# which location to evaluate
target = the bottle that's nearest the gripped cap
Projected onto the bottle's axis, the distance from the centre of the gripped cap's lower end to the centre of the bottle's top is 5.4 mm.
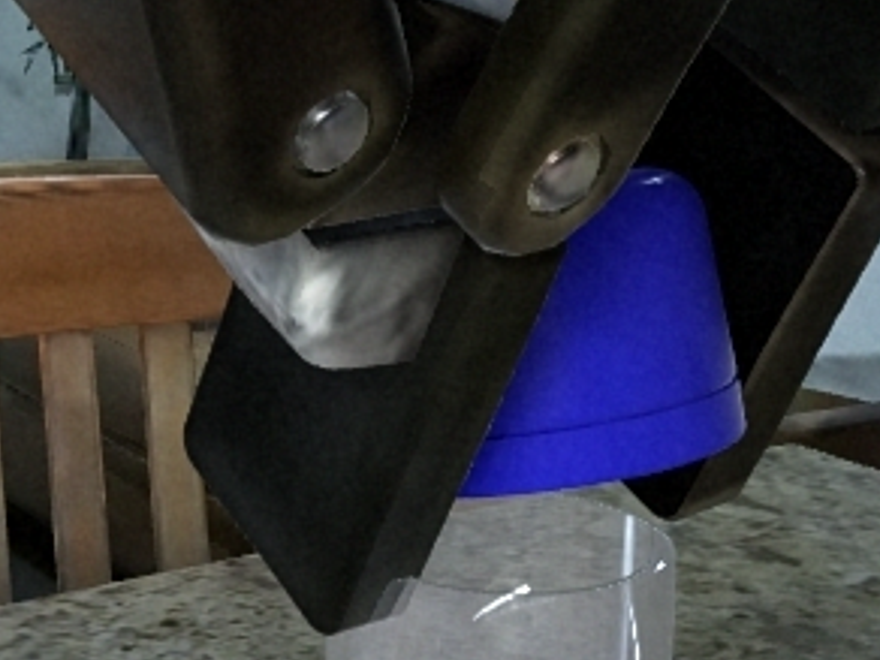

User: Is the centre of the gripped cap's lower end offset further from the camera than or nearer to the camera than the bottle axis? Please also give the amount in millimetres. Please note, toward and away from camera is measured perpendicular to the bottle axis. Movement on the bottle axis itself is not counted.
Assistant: 4.2 mm further

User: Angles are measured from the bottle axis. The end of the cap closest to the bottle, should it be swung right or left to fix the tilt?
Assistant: It should be swung left.

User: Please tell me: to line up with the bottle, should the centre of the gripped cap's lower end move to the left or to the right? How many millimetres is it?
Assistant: 2.8 mm left

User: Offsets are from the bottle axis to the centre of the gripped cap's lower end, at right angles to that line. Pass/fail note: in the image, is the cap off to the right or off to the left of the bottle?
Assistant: Off to the right

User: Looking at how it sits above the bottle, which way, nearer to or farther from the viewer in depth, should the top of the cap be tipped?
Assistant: Toward the viewer

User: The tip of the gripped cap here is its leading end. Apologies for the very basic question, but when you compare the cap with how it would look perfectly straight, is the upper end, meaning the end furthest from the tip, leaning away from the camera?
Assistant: Yes
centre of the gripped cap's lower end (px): (540, 452)
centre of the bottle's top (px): (499, 538)
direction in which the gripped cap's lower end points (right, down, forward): [0.16, 0.99, 0.02]
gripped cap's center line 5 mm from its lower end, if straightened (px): (542, 388)
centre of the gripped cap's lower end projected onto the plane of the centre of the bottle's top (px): (538, 521)
